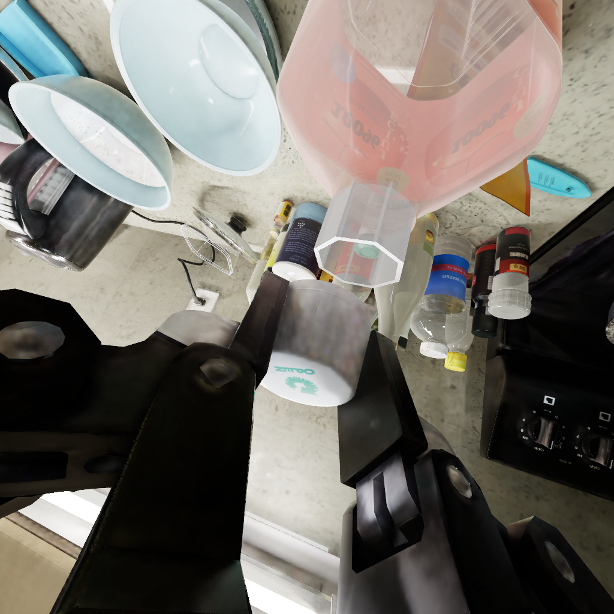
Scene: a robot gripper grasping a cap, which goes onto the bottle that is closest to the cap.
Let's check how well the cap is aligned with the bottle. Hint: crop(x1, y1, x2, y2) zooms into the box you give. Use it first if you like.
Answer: crop(250, 240, 480, 470)
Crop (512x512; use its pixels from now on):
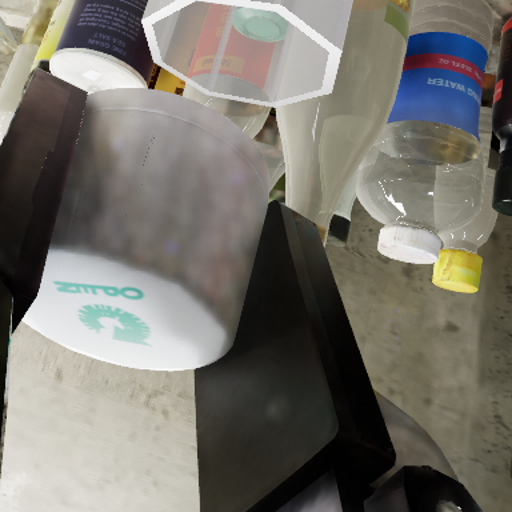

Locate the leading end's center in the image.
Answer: (154, 171)

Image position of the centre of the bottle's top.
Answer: (237, 57)

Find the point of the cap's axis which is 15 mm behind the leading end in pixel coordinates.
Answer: (128, 259)

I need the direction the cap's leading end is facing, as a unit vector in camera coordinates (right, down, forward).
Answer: [0.25, -0.73, 0.64]

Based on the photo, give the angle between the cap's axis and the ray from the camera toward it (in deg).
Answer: 52

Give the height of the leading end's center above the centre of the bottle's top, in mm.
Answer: 15.2

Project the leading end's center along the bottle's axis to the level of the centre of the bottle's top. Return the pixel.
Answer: (182, 81)

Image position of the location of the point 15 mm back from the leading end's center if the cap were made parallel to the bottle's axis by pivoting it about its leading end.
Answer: (122, 271)

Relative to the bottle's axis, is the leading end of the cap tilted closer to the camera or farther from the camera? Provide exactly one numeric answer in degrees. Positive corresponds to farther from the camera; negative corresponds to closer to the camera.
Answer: 21

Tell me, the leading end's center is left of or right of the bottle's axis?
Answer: Left

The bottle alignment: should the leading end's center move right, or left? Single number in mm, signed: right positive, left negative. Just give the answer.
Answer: 6.5

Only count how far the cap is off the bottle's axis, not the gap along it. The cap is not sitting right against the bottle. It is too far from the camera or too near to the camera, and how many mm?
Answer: Too far from the camera, by 11.3 mm.

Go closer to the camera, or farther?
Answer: Closer.

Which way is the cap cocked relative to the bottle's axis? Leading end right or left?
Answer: Left

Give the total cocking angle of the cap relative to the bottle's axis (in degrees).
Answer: 21
